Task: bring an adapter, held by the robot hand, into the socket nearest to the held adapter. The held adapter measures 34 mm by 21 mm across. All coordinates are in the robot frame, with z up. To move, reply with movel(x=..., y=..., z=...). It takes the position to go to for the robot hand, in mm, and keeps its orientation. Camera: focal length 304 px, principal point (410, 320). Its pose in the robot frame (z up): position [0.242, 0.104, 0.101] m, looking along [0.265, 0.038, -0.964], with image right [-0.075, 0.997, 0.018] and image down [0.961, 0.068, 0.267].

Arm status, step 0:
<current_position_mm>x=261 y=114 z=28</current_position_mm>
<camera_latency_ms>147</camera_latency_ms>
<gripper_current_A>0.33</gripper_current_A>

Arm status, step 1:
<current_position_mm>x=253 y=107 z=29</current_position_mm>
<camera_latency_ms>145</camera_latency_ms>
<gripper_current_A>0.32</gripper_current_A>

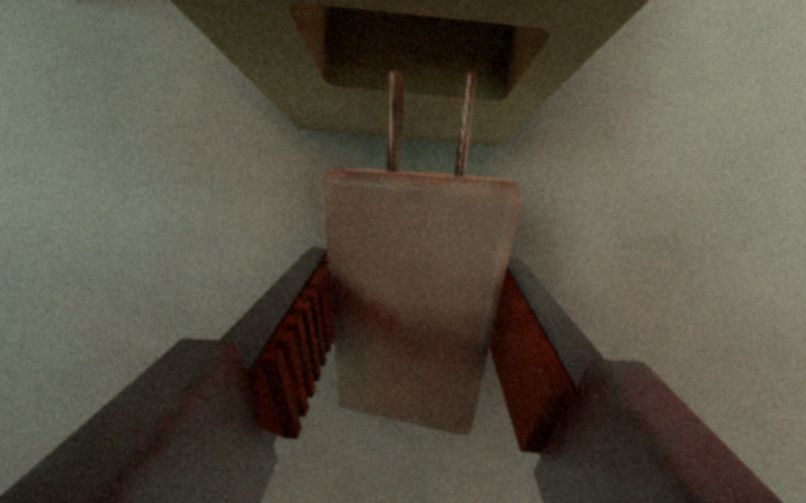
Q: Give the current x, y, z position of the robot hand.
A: x=253 y=107 z=29

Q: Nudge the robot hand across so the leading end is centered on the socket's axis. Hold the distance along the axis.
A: movel(x=253, y=104, z=29)
